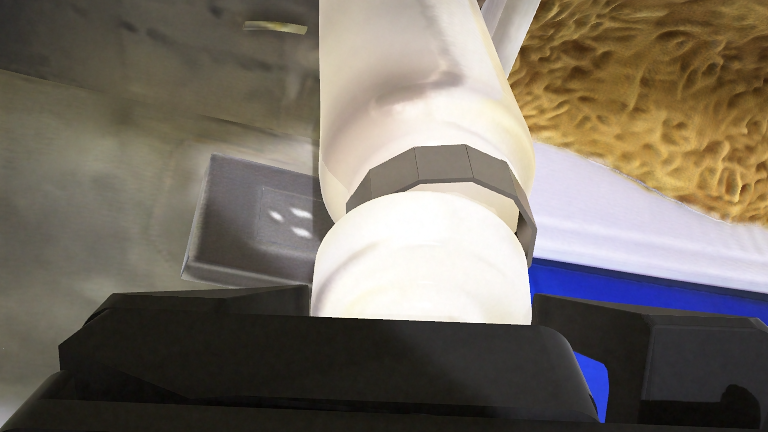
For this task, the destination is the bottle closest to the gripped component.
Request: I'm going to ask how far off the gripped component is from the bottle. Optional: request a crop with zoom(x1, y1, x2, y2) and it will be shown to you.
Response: zoom(230, 30, 610, 410)
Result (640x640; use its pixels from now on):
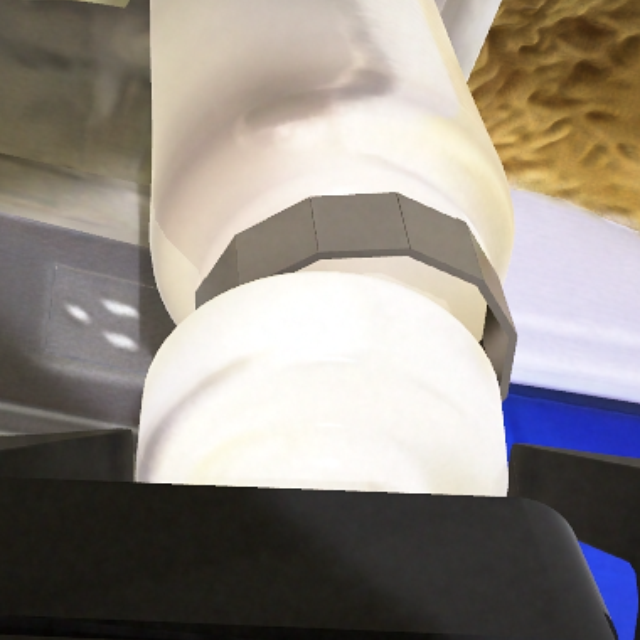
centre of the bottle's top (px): (356, 375)
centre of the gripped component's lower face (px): (321, 413)
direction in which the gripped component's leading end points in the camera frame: [0.04, -0.67, 0.75]
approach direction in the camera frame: [-0.06, -0.66, 0.75]
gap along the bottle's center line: 7 mm
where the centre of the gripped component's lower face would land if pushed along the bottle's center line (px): (316, 378)
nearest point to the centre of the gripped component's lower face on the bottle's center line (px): (362, 409)

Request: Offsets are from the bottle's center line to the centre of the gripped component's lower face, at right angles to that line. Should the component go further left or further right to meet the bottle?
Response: right

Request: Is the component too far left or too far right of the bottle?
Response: left
